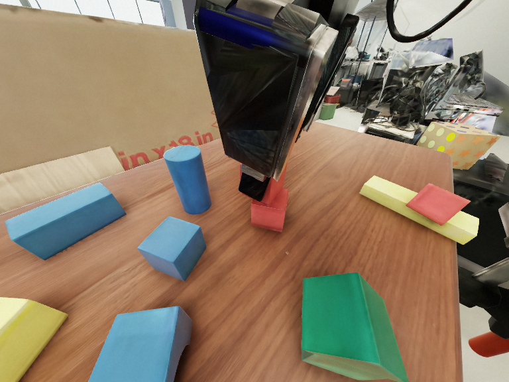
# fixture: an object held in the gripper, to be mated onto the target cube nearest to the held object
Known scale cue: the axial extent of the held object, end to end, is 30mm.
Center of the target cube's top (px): (271, 195)
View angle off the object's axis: 51°
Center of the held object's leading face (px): (262, 190)

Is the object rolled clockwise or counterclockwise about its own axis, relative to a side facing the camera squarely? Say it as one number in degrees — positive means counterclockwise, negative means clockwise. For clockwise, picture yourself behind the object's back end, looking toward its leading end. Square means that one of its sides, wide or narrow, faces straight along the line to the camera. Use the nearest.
-26
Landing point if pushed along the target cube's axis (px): (262, 191)

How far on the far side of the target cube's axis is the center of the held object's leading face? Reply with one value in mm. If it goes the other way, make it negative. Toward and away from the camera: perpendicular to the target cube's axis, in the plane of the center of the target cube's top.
5.3

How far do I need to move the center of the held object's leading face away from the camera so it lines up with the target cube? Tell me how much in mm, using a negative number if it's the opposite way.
-5.3

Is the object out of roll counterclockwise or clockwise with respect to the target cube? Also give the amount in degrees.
Clockwise, 18°

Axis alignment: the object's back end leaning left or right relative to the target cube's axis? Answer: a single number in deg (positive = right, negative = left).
2

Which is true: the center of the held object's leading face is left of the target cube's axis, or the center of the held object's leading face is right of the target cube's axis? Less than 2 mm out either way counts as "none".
Left

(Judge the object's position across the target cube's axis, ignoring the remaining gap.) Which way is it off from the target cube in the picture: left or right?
Left
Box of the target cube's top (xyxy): [250, 183, 289, 210]
